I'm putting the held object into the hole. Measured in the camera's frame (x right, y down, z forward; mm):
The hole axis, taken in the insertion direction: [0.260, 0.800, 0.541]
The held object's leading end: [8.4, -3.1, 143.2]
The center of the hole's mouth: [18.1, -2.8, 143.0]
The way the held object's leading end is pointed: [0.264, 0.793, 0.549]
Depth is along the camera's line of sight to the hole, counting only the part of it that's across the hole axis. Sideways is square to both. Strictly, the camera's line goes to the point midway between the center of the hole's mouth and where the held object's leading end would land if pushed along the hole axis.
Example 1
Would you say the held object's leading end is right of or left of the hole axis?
Left

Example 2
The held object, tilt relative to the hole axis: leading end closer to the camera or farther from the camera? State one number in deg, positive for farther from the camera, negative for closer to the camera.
0.6

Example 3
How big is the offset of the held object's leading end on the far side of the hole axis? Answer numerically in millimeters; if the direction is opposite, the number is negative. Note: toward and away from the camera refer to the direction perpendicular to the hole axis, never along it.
0.9

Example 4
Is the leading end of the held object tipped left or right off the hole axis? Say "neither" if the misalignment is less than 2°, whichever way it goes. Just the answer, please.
neither
